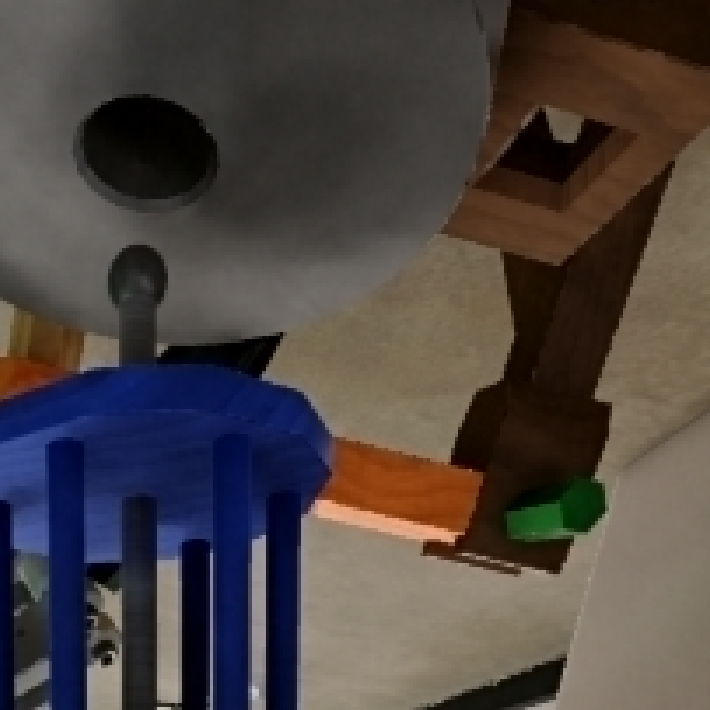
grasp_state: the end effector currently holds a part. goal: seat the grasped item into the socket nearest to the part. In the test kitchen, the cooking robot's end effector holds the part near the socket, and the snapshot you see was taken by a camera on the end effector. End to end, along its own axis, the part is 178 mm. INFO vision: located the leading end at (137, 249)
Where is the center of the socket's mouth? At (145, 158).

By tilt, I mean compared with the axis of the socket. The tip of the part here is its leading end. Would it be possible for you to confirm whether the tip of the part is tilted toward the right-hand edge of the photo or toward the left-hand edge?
It is tilted toward the left-hand edge.
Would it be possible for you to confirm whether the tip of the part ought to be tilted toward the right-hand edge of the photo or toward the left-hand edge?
It ought to be tilted toward the right-hand edge.
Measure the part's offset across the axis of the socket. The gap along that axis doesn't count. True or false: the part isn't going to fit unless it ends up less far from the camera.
True
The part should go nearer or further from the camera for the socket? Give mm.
Nearer, 4.1 mm.
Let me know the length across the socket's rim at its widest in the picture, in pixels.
137 px
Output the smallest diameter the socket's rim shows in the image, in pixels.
107 px
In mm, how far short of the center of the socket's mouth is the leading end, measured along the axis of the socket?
8.2 mm
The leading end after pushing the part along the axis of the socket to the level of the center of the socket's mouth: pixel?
(147, 184)
